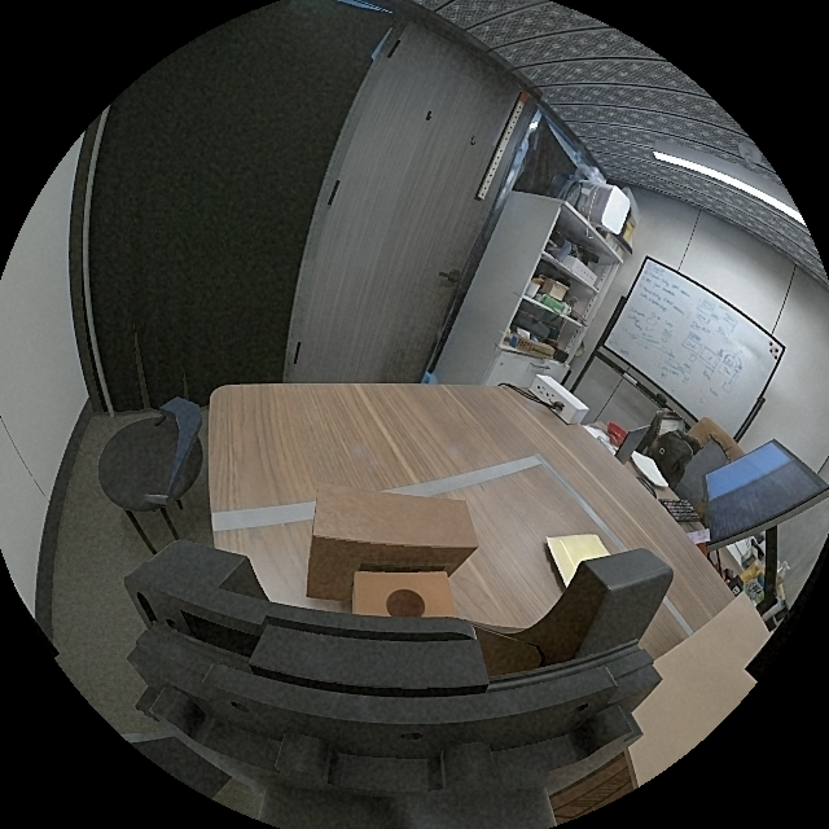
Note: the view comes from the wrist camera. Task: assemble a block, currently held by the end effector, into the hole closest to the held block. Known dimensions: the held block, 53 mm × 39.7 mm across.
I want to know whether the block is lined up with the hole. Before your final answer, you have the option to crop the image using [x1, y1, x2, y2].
[290, 490, 470, 670]
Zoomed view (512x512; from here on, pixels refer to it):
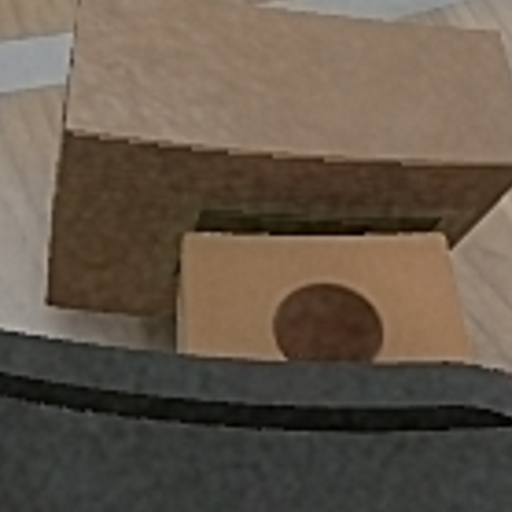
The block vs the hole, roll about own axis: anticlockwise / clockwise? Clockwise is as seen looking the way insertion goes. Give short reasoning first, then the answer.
Across its leading end, its midline runs from (179, 274) to (422, 274)
Matched to the hole, that would run from (180, 267) to (417, 281)
So it's rolled about 7° anticlockwise
Answer: anticlockwise
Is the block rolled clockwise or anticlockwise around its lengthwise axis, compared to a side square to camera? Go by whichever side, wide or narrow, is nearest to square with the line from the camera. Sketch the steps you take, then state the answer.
Across its leading end, its midline runs from (179, 274) to (422, 274)
Square to the camera, that would run from (180, 284) to (425, 264)
So it's rolled about 10° clockwise
Answer: clockwise
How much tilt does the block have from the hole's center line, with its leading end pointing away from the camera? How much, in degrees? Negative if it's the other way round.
6
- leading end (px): (303, 277)
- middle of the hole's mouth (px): (301, 252)
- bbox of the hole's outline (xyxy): [171, 208, 443, 283]
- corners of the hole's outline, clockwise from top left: (201, 208), (443, 218), (380, 283), (171, 276)
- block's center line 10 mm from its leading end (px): (307, 318)
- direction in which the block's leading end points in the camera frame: [-0.12, -0.50, 0.86]
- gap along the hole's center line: 10.9 mm
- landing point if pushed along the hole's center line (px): (299, 233)
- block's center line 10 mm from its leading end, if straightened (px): (308, 319)
